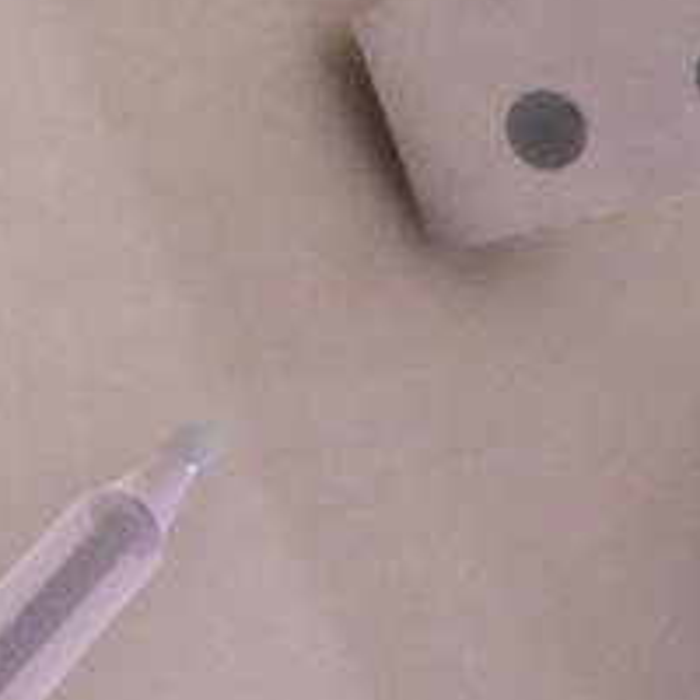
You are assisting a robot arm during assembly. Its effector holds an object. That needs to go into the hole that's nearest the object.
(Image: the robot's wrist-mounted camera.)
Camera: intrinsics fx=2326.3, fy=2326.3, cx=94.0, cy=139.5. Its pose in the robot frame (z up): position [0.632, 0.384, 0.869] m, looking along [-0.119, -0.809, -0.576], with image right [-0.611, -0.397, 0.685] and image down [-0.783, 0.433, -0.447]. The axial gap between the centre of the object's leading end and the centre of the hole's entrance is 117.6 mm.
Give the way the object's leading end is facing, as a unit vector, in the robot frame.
[-0.04, -0.99, 0.16]
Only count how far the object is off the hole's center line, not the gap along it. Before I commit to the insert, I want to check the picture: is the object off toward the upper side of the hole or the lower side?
It's off toward the upper side in the picture.
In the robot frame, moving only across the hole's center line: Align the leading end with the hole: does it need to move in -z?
Yes
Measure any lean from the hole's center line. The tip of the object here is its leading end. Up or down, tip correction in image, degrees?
Down 12°
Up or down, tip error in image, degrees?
Up 12°
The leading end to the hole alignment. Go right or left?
Left
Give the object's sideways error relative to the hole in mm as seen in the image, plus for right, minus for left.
+4.4 mm
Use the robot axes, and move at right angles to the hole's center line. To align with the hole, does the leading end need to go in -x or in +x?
+x
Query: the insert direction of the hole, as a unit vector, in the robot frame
[-0.18, -0.98, 0.00]
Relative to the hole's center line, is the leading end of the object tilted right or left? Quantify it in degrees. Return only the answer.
Right, 3°
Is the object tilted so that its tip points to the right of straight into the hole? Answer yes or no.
yes
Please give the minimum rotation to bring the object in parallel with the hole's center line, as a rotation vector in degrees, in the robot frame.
[9, -2, -7]
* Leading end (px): (198, 441)
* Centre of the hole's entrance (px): (545, 130)
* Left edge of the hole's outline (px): (505, 123)
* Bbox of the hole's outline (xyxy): [505, 90, 586, 170]
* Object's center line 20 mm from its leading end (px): (95, 556)
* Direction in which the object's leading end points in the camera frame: [0.53, -0.46, 0.71]
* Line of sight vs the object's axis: 48°
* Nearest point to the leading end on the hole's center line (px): (160, 452)
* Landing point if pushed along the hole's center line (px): (575, 119)
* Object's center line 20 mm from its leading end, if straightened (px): (101, 524)
